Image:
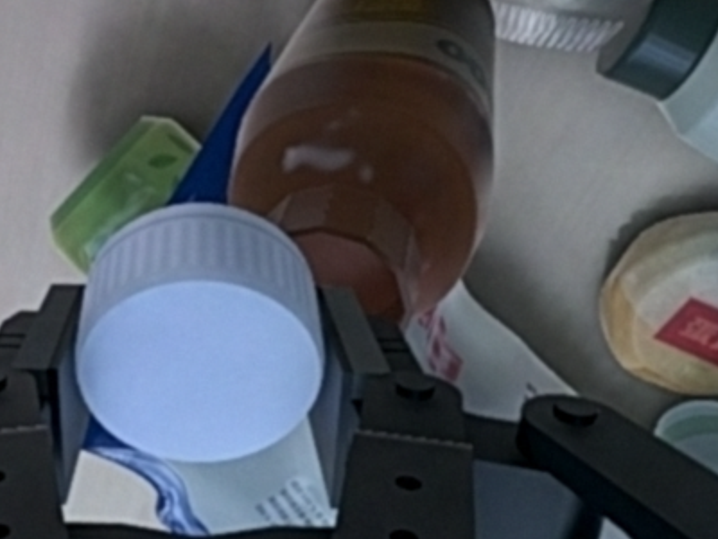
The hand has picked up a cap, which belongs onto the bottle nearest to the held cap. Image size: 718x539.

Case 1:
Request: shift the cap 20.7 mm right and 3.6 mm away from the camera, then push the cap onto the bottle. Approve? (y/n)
No. Tilt the cap's tail end 16 deg left, pivoting on its leading end. Then make that move, and guide it straight on.
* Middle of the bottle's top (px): [322, 305]
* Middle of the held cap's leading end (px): [199, 297]
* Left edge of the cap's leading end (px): [88, 273]
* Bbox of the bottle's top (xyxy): [236, 225, 413, 376]
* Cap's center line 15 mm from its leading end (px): [199, 354]
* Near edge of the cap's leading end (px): [231, 202]
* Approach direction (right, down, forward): [0.29, -0.57, 0.77]
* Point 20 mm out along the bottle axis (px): [302, 368]
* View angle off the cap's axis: 37 deg
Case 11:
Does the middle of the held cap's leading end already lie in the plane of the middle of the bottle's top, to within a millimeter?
No
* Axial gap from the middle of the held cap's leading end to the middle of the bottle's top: 16.9 mm
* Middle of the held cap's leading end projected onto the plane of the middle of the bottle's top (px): [224, 249]
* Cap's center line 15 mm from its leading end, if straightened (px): [173, 348]
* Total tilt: 16 deg
